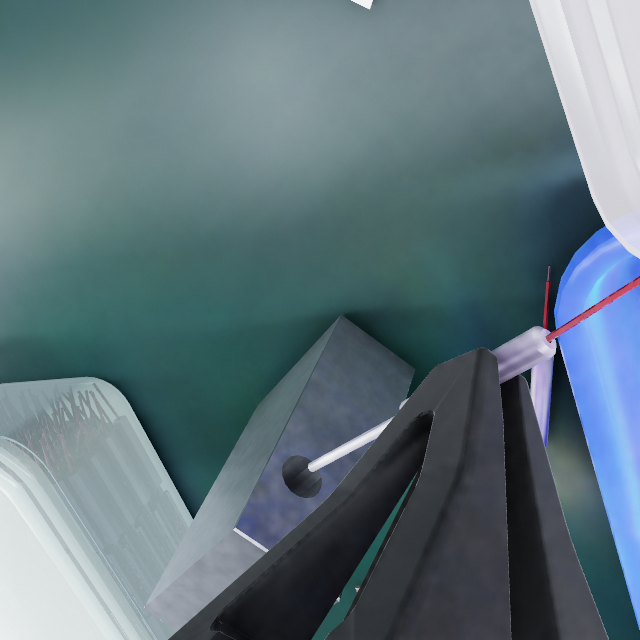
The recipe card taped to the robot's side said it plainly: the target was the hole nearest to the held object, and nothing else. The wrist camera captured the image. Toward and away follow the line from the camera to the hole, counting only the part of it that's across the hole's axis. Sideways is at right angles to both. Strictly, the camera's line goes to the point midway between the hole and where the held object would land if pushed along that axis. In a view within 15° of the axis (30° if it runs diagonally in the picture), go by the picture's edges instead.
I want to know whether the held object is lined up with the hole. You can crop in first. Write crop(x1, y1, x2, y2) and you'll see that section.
crop(210, 390, 390, 570)
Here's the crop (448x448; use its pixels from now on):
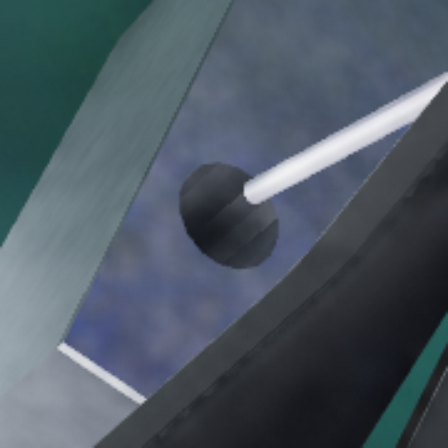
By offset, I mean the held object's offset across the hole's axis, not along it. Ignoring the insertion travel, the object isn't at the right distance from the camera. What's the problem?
It's too close to the camera.
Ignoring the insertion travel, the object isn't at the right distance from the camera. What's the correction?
Move it farther from the camera.
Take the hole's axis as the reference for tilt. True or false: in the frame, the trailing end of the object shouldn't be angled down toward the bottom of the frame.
True
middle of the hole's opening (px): (229,214)
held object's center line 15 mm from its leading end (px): (342,143)
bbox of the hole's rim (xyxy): [179, 163, 278, 268]
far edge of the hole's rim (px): (262,186)
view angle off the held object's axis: 39°
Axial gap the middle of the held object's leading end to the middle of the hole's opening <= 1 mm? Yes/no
no
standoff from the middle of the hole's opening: 9.8 mm
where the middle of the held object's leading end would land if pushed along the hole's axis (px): (202,235)
